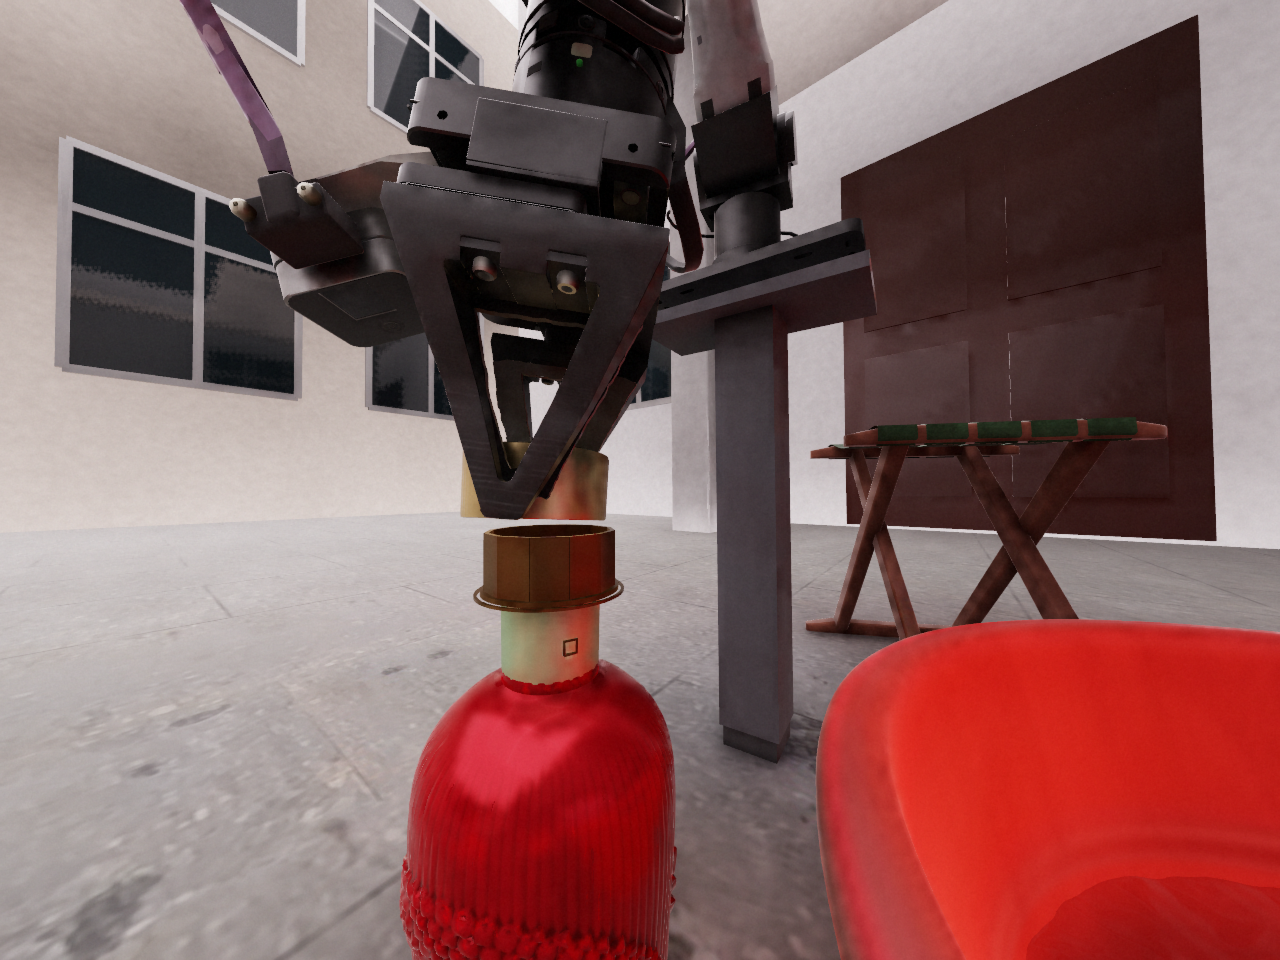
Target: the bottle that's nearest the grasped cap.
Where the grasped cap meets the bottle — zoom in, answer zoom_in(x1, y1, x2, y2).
zoom_in(410, 380, 680, 650)
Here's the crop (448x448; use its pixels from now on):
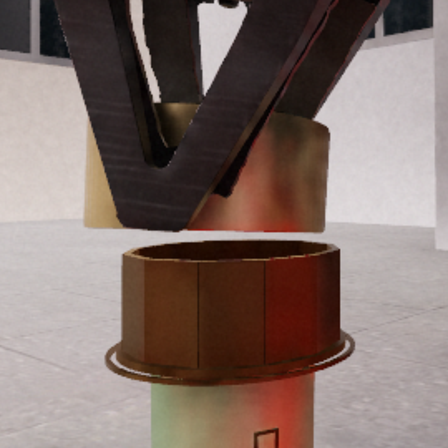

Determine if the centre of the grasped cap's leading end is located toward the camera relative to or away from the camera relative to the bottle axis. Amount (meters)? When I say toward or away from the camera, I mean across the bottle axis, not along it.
Unclear from this view: probably between 0.0040 m toward and 0.0100 m away. I'd look again from closer, or from another side.

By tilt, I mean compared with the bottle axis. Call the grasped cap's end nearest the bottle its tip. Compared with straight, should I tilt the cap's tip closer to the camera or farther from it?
Farther from the camera.

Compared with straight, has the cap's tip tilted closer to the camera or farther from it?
Closer to the camera.

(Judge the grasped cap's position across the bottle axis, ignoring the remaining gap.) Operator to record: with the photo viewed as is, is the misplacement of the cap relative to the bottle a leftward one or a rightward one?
Leftward

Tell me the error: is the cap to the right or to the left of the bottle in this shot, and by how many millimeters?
To the left, 5.1 millimeters

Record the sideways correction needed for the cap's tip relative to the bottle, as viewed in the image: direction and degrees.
Right, 3°

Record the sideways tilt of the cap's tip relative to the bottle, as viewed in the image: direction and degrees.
Left, 3°
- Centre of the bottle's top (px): [235, 248]
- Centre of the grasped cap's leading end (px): [209, 230]
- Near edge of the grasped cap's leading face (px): [207, 231]
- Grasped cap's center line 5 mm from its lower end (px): [210, 206]
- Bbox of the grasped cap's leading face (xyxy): [83, 228, 324, 233]
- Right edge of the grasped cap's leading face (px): [323, 233]
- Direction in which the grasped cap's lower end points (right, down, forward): [-0.02, 0.99, -0.10]
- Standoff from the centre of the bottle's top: 0.0032 m
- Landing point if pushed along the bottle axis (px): [209, 246]
